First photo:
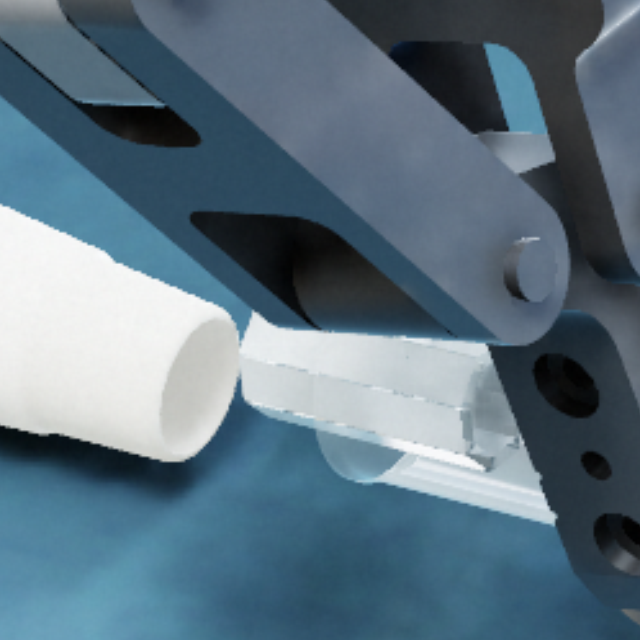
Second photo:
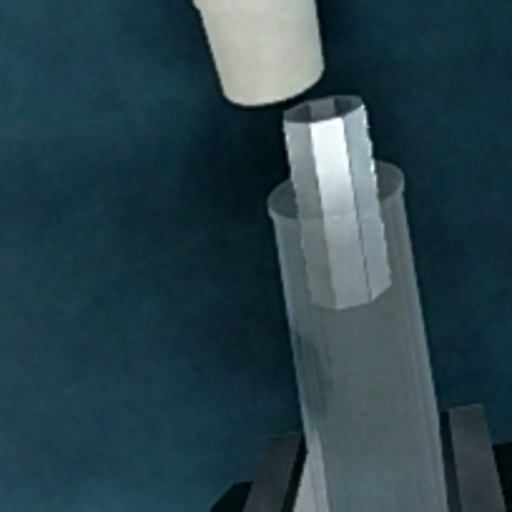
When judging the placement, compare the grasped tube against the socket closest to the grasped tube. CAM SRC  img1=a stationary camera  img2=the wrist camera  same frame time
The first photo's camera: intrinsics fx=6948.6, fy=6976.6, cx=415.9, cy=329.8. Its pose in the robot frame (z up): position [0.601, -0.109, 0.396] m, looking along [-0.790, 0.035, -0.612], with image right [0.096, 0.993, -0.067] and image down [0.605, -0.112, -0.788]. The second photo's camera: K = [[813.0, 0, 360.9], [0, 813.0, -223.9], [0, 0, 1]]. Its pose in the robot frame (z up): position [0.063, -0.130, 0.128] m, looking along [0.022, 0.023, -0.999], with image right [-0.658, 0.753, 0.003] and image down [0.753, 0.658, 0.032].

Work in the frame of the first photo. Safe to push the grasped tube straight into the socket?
No. Swing the grasped tube's tail end 4 deg down in the image and 7 deg away from the camera, pivoting on its leading end. Shift the grasped tube 5.4 mm down in the image and 3.5 mm towards the camera. Then guide it straight in.

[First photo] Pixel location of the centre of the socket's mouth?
(199, 386)

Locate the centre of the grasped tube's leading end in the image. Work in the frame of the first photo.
(278, 350)

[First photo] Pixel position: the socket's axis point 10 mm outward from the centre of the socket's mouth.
(292, 418)

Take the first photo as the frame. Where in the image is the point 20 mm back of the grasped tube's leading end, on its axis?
(459, 393)

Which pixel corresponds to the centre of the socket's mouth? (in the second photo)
(275, 82)

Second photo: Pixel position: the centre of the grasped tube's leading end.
(323, 108)

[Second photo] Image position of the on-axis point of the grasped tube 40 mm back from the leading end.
(368, 401)

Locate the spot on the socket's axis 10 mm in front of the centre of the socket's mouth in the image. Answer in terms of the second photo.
(289, 148)

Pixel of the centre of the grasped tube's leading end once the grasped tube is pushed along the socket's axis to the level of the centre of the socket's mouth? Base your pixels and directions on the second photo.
(316, 78)

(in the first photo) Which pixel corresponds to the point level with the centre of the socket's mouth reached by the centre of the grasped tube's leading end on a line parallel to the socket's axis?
(235, 335)

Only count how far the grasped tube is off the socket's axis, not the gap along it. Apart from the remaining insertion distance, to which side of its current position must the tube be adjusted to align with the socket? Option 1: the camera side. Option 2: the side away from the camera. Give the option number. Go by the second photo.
2

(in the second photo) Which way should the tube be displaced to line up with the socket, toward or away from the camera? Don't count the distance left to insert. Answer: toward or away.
away

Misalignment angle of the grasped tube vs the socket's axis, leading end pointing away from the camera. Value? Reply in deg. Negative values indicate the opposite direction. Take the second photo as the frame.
8

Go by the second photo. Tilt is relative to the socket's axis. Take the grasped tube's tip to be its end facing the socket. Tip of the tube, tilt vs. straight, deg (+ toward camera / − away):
-8°
